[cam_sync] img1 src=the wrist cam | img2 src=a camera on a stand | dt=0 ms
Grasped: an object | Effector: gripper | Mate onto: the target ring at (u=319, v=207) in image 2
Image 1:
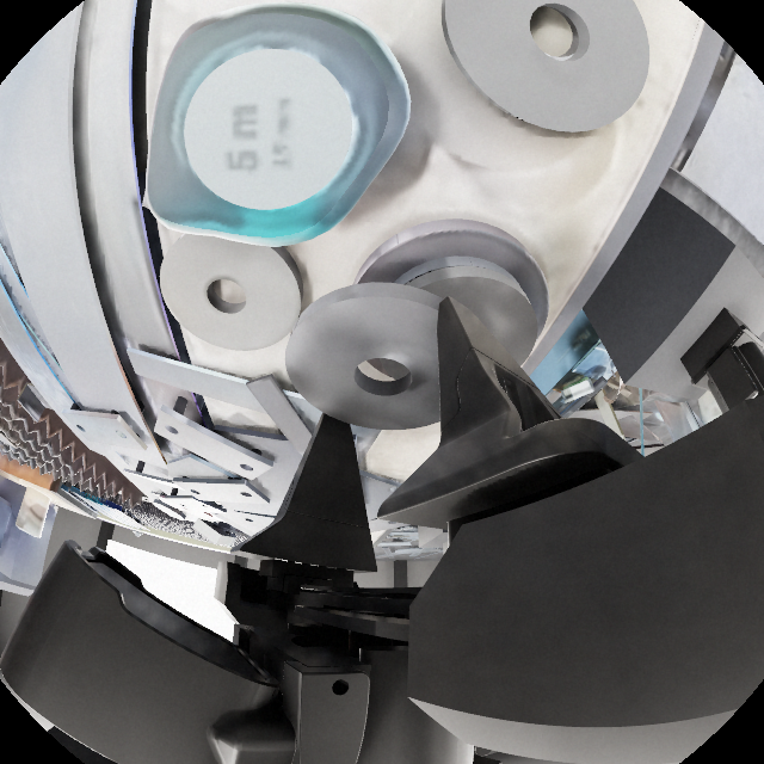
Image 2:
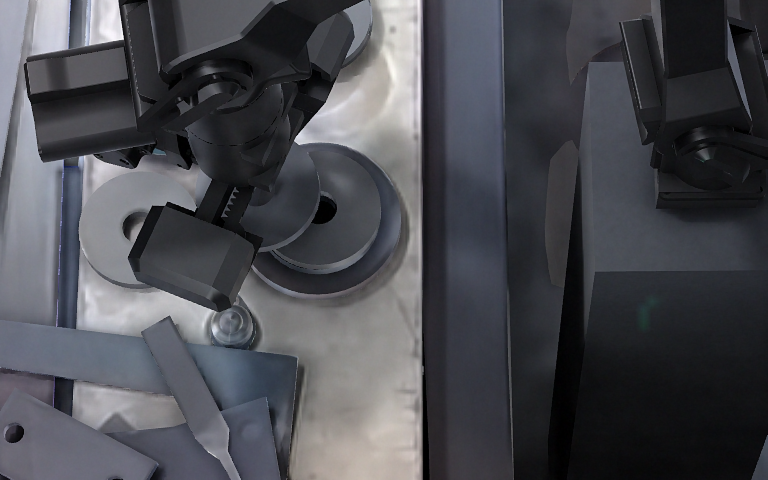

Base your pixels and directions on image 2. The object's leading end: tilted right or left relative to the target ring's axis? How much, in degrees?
Right, 5 deg
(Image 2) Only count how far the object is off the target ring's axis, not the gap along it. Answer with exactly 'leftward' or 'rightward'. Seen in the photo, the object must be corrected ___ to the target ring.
rightward
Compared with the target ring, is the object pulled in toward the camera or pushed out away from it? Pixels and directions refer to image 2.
Pushed out
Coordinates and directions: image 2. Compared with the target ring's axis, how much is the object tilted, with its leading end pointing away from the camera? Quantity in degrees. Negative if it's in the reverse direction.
0
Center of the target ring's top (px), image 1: (459, 345)
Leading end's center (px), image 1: (384, 363)
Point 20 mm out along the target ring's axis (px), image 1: (467, 380)
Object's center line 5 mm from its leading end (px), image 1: (383, 372)
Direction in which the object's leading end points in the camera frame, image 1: [0.08, -0.77, 0.63]
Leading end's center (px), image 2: (258, 194)
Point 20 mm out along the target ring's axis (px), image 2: (317, 194)
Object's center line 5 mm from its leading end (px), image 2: (257, 190)
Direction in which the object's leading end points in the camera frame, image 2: [0.11, 0.35, 0.93]
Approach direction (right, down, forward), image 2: [0.02, 0.37, 0.93]
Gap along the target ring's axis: 18.3 mm
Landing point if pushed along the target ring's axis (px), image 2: (260, 205)
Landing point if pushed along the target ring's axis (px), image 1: (383, 331)
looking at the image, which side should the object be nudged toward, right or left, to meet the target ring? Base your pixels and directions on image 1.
right
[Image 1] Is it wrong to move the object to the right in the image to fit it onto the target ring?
No
